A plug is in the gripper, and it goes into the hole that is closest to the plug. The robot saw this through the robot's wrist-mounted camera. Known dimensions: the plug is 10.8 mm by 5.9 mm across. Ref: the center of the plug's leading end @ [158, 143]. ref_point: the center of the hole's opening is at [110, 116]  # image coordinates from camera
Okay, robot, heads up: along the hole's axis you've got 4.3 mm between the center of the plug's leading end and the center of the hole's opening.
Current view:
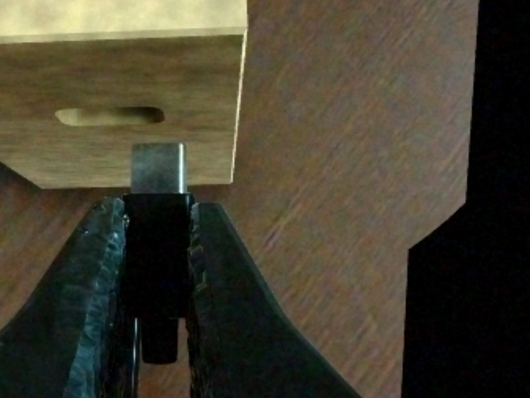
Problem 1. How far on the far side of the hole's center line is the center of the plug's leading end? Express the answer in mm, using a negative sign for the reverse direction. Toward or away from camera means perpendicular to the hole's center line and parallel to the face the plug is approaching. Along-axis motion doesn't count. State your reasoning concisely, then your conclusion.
Leading end at [158, 143], hole at [110, 116]
Gap along the axis ≈ 4.3 mm
Pushed straight in, it lands at [158, 115]
Its miss has a component of 0.9 px towards the camera
Scale that way ≈ 1.55 px/mm
Offset = 0.9 / 1.55 = 0.6 mm
Final answer: -0.6
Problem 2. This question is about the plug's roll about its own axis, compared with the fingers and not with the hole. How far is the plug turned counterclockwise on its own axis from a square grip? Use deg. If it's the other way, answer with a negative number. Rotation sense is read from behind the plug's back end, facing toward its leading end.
6
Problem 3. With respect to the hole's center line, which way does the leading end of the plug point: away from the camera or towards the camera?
Towards
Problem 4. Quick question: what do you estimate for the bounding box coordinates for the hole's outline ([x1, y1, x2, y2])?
[54, 106, 164, 125]
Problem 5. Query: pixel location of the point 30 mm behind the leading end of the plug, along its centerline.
[159, 351]
